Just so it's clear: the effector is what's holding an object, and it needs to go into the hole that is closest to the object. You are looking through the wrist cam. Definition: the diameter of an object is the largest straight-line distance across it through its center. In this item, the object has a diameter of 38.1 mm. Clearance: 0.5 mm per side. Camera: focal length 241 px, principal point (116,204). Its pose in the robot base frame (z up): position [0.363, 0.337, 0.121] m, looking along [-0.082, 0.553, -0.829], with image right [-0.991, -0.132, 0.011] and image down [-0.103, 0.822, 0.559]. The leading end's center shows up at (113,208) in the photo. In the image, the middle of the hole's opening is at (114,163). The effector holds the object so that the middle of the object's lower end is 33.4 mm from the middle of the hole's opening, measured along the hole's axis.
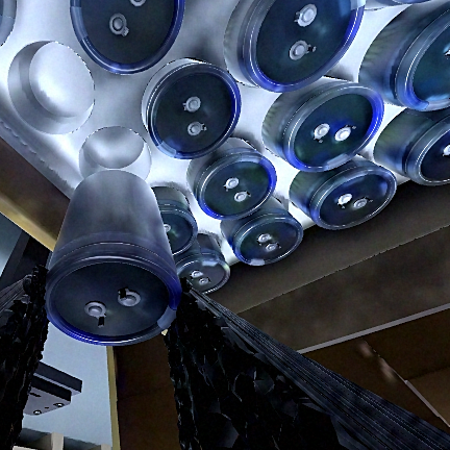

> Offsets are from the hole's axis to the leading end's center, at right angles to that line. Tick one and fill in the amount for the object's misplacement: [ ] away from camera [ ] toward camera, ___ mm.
Away from camera, 6.6 mm
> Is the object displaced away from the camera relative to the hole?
Yes
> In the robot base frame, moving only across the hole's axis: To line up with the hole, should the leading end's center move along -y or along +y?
-y
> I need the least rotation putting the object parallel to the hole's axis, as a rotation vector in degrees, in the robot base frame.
[-4, -1, 0]
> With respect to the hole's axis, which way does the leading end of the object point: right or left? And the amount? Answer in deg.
Right, 1°
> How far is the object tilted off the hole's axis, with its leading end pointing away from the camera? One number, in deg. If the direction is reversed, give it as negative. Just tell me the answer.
4
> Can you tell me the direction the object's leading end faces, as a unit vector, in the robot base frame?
[-0.02, 0.06, -1.00]
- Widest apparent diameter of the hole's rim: 73 px
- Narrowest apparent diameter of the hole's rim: 67 px
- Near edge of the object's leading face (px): (113,168)
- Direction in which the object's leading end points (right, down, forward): [0.00, -0.51, 0.86]
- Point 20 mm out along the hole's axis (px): (115,181)
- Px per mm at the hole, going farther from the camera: 1.7
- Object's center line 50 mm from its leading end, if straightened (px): (113,314)
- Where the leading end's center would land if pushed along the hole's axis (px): (113,174)
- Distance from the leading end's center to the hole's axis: 6.7 mm
